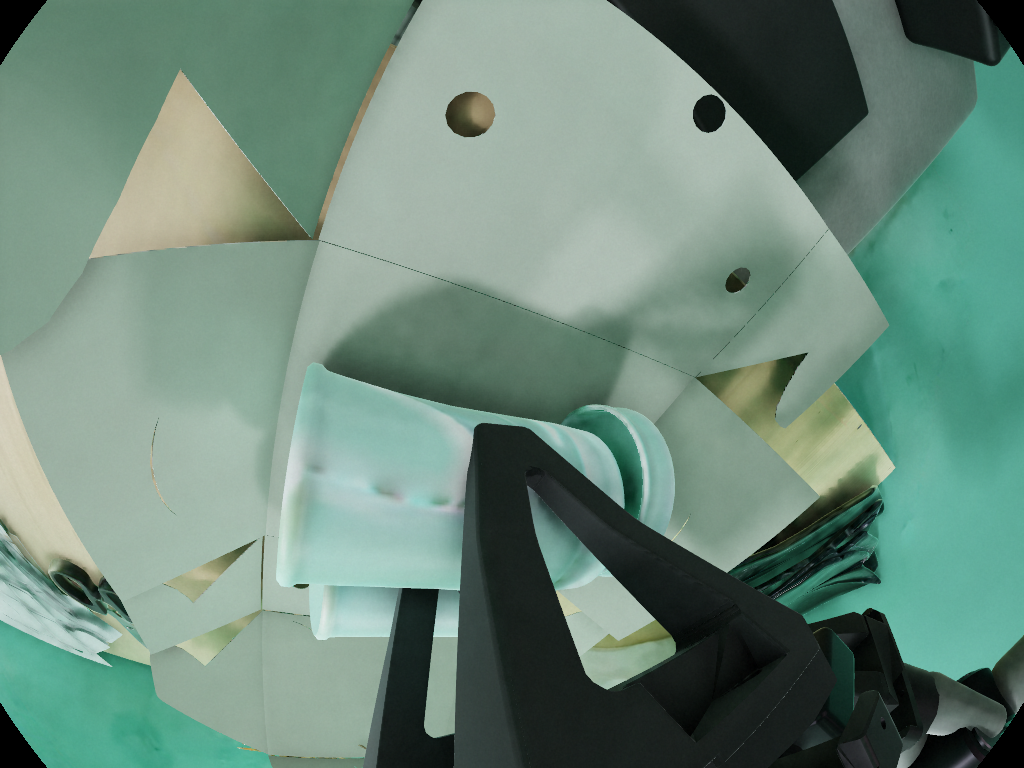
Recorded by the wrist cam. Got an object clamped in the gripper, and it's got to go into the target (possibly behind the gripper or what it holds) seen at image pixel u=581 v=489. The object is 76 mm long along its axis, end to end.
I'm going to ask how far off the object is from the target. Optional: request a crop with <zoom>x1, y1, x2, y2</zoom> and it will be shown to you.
<zoom>290, 178, 880, 768</zoom>
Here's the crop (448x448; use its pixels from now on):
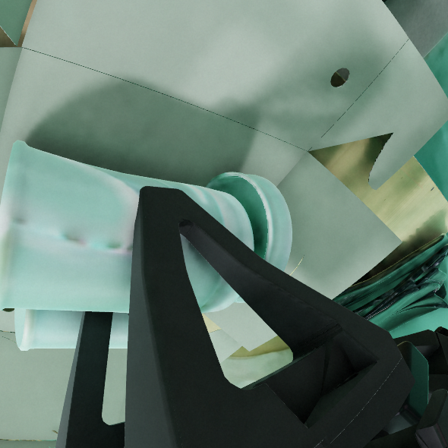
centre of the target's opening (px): (220, 236)
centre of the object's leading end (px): (210, 251)
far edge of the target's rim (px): (186, 234)
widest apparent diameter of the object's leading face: 121 px
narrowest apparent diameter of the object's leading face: 75 px
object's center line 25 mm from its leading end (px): (152, 246)
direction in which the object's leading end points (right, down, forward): [0.86, 0.22, 0.46]
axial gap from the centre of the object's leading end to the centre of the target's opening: 2.6 mm
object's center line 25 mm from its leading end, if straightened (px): (152, 246)
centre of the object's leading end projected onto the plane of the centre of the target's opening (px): (215, 251)
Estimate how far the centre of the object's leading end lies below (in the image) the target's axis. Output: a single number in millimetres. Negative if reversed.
6.0
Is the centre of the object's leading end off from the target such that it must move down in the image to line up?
no
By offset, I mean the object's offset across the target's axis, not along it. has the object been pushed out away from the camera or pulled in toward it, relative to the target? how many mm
pushed out away from the camera, 2.5 mm
